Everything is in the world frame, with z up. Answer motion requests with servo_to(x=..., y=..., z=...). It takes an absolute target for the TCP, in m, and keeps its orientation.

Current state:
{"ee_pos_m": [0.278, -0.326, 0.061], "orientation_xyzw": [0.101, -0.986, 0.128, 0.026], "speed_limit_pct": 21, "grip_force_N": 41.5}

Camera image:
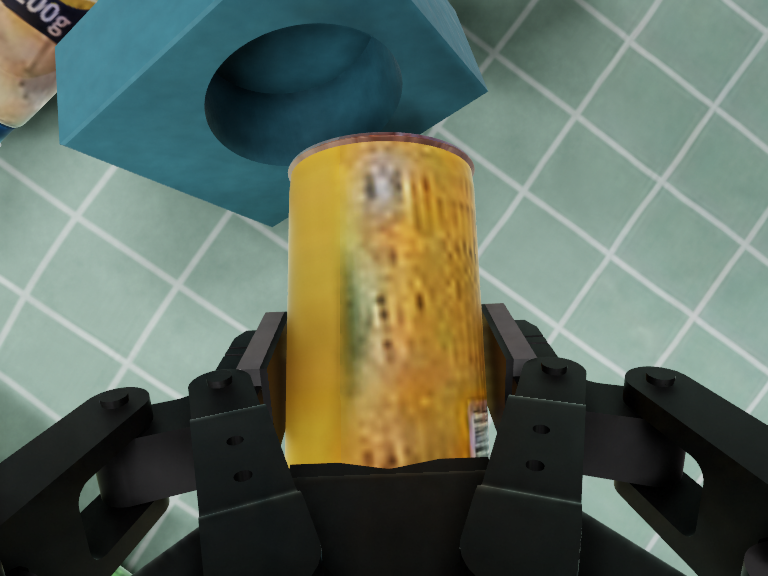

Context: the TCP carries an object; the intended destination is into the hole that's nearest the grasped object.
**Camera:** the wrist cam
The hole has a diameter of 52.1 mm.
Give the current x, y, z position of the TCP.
[0.278, -0.326, 0.061]
